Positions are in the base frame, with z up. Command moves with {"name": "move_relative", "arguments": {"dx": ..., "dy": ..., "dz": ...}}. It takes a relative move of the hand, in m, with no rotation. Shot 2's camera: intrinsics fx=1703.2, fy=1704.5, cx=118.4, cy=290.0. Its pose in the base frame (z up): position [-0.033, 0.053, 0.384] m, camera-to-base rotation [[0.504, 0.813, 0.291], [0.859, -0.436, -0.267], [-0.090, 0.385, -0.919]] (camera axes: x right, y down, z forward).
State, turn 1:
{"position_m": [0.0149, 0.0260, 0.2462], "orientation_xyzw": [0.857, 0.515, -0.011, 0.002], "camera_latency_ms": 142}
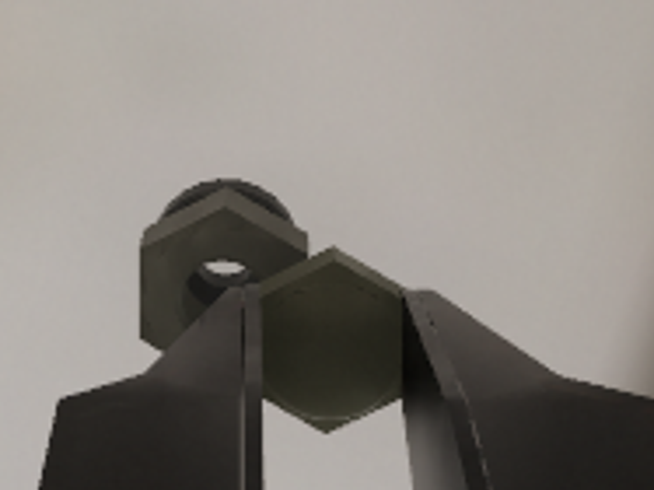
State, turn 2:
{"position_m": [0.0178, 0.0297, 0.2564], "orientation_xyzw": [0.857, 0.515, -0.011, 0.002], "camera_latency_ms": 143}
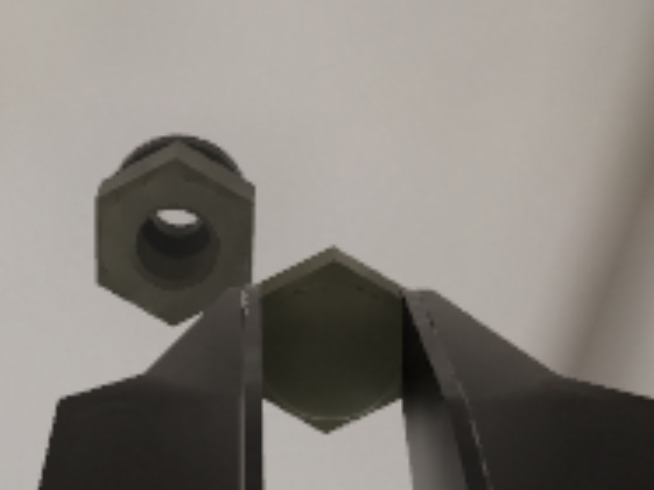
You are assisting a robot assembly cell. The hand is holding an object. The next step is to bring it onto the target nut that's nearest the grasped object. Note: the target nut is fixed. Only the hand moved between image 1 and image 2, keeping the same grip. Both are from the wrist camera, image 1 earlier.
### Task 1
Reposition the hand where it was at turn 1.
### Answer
{"name": "move_relative", "arguments": {"dx": -0.0029, "dy": -0.0037, "dz": -0.0102}}
